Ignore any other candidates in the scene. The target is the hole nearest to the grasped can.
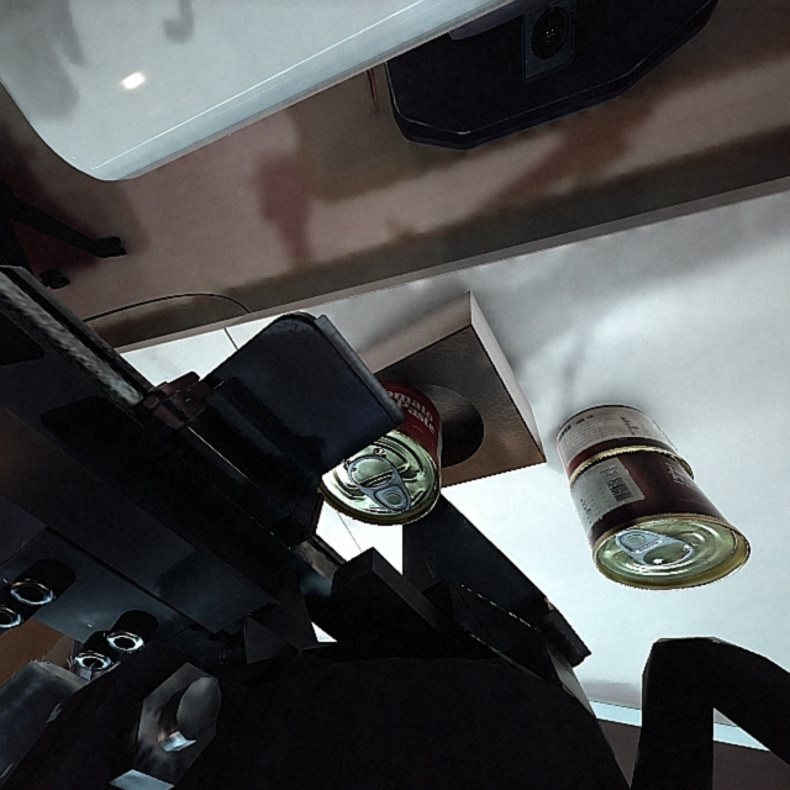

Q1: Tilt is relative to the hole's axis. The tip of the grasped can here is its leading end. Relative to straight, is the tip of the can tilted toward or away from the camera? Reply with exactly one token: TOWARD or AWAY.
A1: AWAY

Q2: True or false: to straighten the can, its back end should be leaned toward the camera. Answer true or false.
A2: false

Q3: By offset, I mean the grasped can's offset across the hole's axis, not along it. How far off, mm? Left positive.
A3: 19 mm

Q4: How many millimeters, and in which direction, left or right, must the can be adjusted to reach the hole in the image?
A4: 19 mm, right

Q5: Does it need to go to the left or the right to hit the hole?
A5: right

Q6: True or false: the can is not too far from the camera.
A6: True

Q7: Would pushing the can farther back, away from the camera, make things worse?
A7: No
